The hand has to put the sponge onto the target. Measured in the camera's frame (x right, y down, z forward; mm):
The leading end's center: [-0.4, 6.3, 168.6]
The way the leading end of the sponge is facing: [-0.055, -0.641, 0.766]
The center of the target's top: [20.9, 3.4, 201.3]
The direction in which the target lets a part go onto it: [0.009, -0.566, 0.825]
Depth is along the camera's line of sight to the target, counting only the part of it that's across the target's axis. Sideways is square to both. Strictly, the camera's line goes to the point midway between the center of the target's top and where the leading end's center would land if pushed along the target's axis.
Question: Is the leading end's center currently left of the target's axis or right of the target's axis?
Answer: left

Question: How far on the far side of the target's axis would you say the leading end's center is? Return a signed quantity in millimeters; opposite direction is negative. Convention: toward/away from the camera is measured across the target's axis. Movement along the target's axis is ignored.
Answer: -17.8

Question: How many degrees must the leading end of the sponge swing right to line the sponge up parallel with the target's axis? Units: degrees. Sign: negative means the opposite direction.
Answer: 3

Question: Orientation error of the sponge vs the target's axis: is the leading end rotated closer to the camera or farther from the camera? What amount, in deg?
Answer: 6° closer
